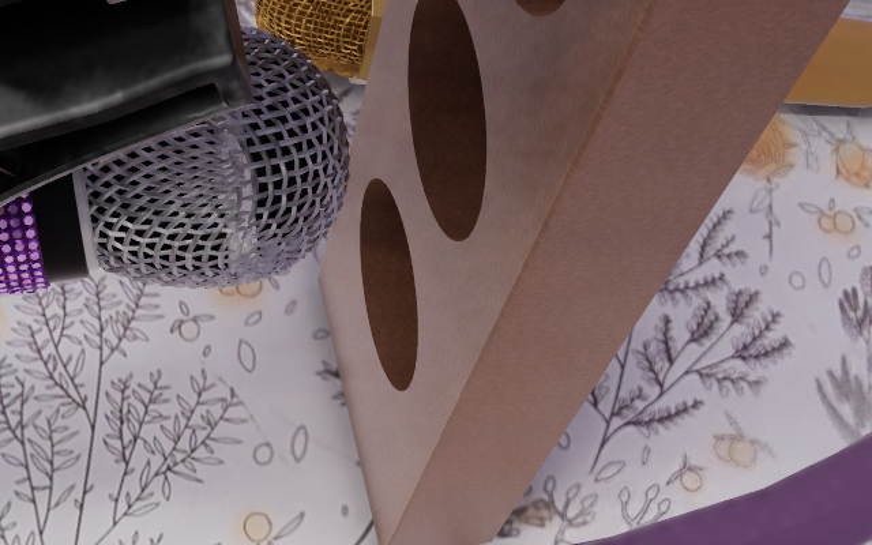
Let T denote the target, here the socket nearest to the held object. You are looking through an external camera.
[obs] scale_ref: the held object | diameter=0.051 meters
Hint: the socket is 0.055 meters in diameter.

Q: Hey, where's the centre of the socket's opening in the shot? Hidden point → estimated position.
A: (444, 113)
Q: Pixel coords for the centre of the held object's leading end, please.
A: (346, 139)
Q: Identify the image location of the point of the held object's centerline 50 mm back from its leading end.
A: (89, 172)
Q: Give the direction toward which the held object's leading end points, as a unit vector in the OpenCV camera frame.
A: [0.97, -0.15, 0.20]
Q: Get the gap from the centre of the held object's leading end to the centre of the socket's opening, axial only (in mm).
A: 25.8 mm
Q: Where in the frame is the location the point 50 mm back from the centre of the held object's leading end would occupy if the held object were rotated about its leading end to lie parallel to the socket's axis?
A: (88, 164)
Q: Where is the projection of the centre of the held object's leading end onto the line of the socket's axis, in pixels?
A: (325, 124)
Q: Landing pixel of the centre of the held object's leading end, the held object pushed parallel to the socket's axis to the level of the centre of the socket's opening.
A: (471, 126)
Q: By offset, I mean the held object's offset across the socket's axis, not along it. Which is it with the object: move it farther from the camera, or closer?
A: Move it farther from the camera, 17.9 mm.
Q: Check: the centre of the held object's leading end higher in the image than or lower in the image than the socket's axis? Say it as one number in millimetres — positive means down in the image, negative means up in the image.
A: 3.3
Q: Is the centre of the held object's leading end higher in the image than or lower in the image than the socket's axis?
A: Lower
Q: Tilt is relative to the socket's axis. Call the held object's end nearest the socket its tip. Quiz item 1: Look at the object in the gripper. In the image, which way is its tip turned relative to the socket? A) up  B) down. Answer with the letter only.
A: A
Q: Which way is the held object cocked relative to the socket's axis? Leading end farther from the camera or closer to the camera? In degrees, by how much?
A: Closer, 4°
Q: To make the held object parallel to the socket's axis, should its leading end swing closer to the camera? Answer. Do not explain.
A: No
